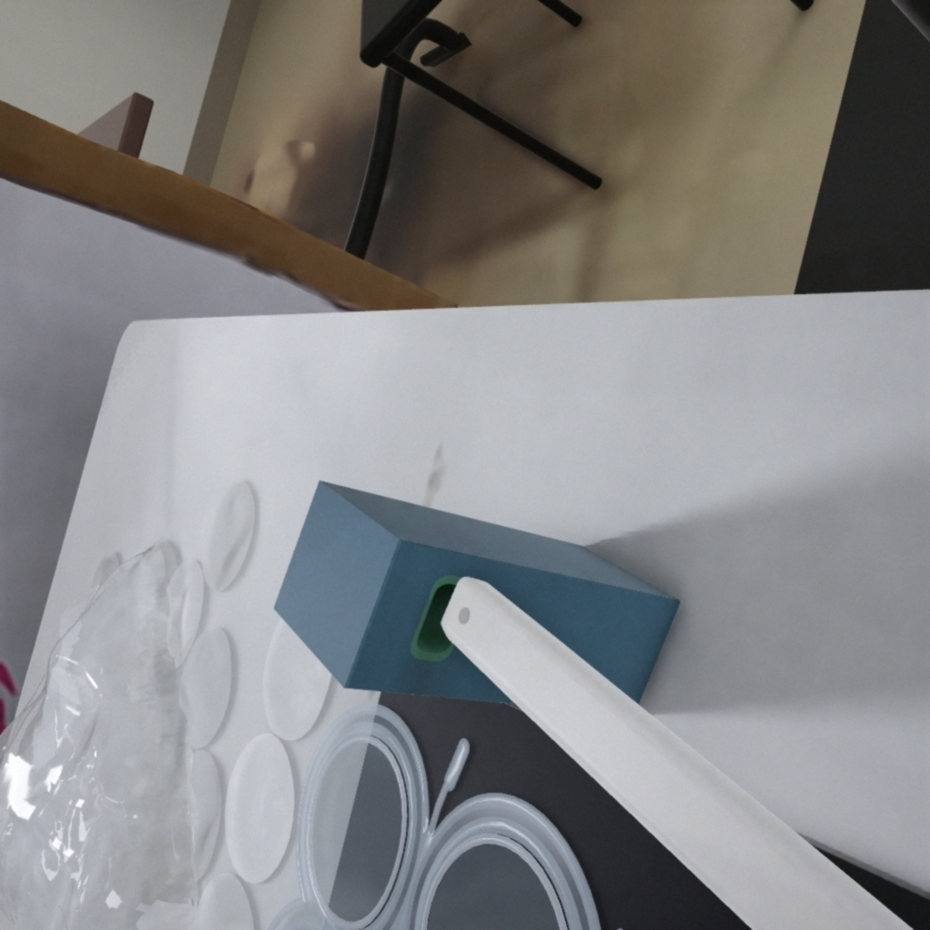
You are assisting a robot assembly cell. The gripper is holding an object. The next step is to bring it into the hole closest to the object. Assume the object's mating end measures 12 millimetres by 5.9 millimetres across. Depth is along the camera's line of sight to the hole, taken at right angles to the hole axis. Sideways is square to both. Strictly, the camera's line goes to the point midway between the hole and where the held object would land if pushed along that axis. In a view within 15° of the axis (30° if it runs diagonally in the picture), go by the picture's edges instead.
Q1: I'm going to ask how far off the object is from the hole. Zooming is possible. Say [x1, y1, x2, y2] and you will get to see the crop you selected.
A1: [370, 450, 640, 720]
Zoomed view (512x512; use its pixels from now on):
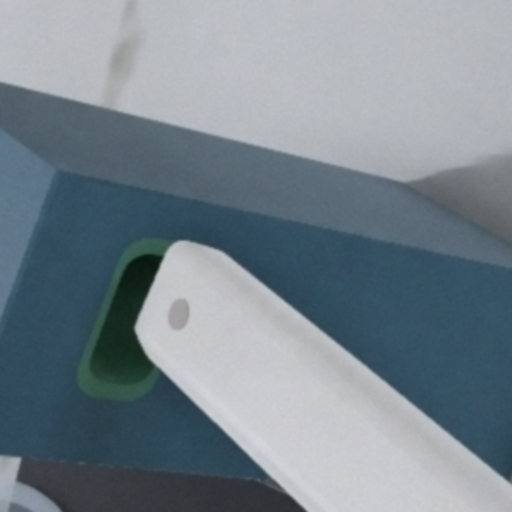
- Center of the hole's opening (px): [138, 320]
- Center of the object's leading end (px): [165, 286]
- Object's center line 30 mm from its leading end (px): [345, 444]
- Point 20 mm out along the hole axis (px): [248, 409]
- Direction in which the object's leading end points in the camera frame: [-0.50, -0.31, 0.81]
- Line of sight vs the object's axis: 41 deg
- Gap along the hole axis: 9.1 mm
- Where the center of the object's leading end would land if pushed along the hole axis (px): [118, 250]
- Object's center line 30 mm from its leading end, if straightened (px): [356, 433]

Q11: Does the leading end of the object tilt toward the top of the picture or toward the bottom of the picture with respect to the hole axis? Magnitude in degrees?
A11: Up, 2 deg

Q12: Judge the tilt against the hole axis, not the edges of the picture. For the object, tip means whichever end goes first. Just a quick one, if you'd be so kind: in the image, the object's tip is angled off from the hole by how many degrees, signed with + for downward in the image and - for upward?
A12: -2°

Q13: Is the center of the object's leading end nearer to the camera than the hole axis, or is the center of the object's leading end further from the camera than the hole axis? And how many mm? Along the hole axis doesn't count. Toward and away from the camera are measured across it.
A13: Nearer, 7.9 mm

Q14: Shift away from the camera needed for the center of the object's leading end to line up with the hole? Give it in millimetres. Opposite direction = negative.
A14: 7.9

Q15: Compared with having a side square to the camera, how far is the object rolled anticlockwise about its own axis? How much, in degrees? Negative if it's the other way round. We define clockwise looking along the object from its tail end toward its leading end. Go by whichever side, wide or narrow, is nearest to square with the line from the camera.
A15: 22
